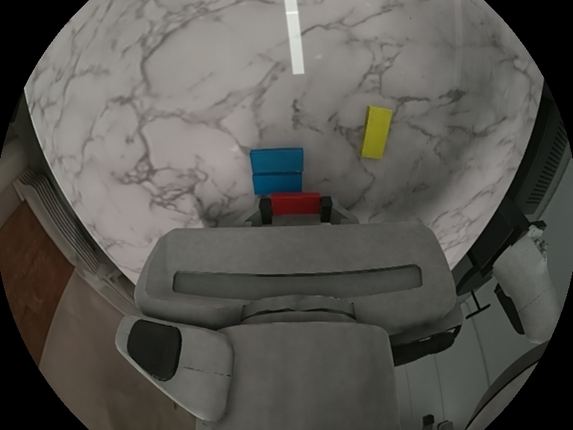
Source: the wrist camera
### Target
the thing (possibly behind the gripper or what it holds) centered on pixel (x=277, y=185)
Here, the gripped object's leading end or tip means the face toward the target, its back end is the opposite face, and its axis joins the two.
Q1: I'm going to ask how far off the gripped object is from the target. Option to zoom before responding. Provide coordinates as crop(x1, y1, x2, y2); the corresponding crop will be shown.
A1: crop(210, 120, 360, 270)
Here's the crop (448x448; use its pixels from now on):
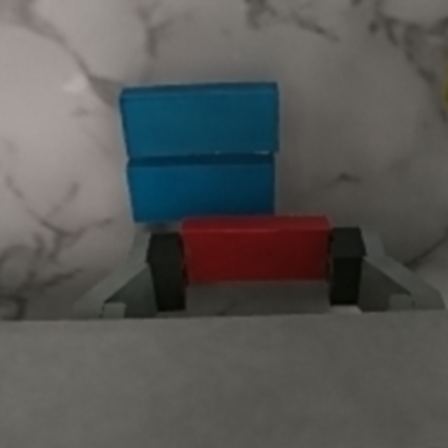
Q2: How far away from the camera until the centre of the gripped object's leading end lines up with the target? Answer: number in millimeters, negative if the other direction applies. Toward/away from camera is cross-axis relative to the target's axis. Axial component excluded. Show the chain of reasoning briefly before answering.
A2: Leading end at (255, 241), target at (201, 194)
Gap along the axis ≈ 4.3 mm
Pushed straight on, it lands at (255, 232)
Its miss has a component of 37.3 px farther from the camera
Scale that way ≈ 2.71 px/mm
Offset = 37.3 / 2.71 = 13.8 mm
Final answer: -13.8
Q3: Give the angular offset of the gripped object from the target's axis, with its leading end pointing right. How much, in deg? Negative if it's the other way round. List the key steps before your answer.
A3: Leading end at (255, 241)
10 mm back along its center line: (256, 262)
If it were straight, that would be at (256, 263)
The difference has a component of 0.1 px left
At about 3.45 px/mm, that's 0.1 / 3.45 = 0.0 mm
Its back end leans asin(0.0 / 10) = 0° that way
Final answer: 0
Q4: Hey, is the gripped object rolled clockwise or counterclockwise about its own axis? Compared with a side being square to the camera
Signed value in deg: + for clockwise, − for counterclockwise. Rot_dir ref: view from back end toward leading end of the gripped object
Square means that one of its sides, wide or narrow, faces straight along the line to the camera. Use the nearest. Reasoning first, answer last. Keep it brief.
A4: Across its leading end, its midline runs from (184, 243) to (326, 240)
Square to the camera, that would run from (184, 244) to (326, 239)
So it's rolled about 1° clockwise
Final answer: +1
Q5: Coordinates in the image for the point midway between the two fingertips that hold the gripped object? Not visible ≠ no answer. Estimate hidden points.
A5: (255, 244)
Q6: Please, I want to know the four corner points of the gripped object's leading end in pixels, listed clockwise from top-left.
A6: (181, 217), (328, 214), (324, 265), (187, 267)
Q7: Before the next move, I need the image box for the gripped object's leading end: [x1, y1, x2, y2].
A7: [181, 214, 328, 267]
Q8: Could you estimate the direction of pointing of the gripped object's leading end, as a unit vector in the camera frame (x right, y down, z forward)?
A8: [0.02, -0.66, 0.75]
